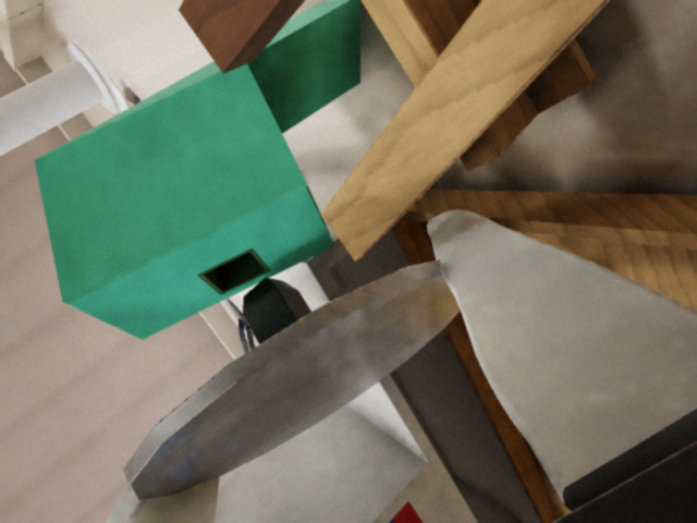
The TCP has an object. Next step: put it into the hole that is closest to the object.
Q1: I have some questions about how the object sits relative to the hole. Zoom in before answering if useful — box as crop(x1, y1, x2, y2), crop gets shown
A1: crop(80, 210, 330, 460)
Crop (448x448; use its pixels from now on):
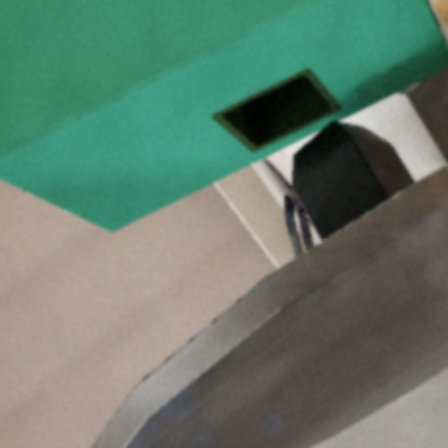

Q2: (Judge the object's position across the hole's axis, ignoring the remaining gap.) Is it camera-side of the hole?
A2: No.

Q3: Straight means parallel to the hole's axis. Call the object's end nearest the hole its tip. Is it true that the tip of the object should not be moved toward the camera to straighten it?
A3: Yes

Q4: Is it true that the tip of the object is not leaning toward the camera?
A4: No

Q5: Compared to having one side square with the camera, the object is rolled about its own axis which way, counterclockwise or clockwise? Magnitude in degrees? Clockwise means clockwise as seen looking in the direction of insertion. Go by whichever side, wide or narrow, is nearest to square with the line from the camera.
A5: Counterclockwise, 25°

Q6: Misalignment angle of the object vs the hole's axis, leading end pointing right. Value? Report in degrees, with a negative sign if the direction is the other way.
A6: -8

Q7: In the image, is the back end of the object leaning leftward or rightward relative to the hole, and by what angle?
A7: Rightward, 8°

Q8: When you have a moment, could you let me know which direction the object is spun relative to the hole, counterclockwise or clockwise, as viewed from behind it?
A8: Counterclockwise

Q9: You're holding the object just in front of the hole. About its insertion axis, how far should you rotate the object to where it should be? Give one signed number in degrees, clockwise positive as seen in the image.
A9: +19°

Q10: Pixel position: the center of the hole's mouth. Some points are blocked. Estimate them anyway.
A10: (279, 112)

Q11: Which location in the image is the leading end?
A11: (327, 139)

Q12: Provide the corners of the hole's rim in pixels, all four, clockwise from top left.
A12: (220, 115), (304, 74), (334, 109), (257, 147)

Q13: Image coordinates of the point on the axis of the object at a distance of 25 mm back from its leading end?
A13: (431, 313)

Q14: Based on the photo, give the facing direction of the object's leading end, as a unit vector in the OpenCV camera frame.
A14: [-0.53, -0.77, 0.35]

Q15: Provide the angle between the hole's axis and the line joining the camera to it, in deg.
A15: 61°

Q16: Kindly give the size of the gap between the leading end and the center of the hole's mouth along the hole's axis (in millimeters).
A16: 3.2 mm

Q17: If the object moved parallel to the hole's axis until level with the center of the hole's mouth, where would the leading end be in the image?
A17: (319, 118)
